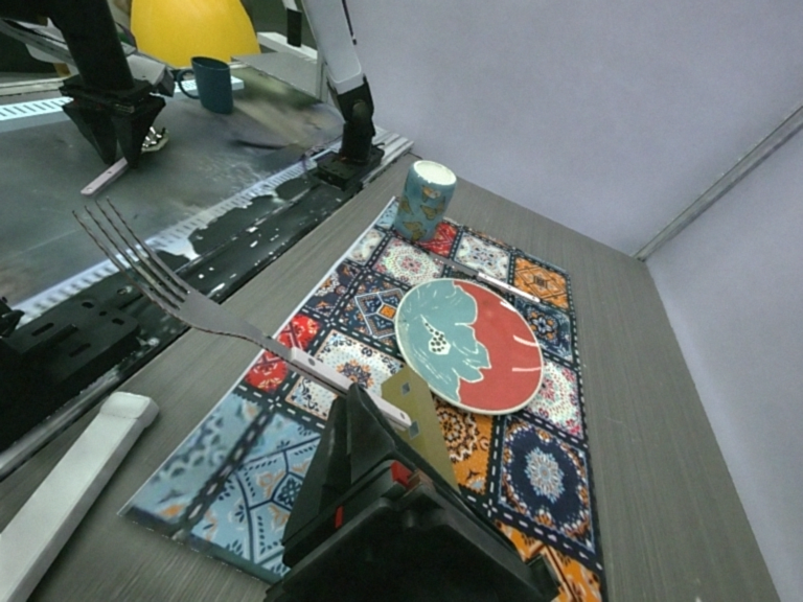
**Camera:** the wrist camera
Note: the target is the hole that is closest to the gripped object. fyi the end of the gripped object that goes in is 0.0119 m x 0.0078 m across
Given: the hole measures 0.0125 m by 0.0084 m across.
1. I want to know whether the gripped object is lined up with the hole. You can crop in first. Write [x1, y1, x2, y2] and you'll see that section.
[350, 350, 460, 460]
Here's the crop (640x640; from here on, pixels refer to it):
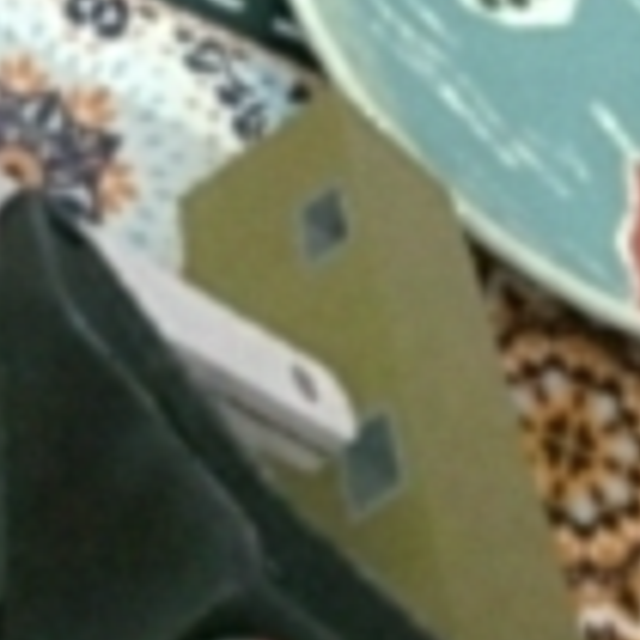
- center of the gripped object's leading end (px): (331, 428)
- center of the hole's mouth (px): (370, 460)
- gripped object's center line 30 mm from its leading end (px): (193, 348)
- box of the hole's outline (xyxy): [340, 408, 401, 513]
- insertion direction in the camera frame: [0.62, 0.65, 0.43]
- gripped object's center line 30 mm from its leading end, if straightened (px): (187, 317)
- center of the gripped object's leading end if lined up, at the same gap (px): (308, 412)
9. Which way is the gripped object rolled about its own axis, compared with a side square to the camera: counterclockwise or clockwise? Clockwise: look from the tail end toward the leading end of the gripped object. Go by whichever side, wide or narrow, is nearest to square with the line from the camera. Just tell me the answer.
clockwise
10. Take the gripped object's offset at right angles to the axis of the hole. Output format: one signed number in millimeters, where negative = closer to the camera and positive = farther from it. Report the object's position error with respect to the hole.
-5.7
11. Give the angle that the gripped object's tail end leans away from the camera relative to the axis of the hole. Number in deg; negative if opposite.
-8
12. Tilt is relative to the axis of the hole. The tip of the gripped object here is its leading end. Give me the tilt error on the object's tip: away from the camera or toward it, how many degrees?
Away from the camera, 8°
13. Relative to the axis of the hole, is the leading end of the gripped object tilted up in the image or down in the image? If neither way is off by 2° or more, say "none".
up
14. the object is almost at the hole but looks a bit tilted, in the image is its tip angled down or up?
its tip is angled up.
